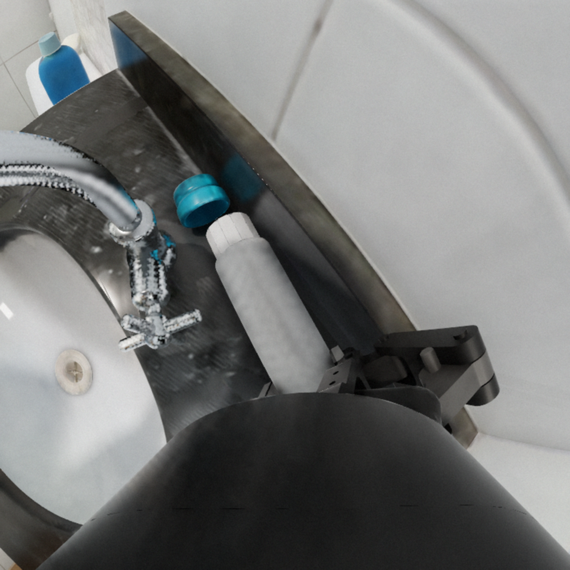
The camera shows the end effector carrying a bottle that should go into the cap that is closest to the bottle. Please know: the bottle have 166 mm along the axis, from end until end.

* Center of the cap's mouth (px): (206,214)
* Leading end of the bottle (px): (227,227)
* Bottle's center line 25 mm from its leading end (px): (242,255)
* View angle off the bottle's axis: 60 deg
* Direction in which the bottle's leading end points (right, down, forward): [-0.47, -0.85, 0.25]
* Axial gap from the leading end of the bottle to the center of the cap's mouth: 17.0 mm
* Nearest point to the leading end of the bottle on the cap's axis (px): (216,233)
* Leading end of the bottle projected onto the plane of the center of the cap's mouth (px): (217,208)
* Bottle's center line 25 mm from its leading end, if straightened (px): (243,257)
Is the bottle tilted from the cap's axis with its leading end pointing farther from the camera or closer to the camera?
Farther
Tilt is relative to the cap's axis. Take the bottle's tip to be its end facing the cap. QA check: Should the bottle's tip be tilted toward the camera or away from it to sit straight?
The tip should be tilted 12° toward the camera.
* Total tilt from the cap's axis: 12 deg
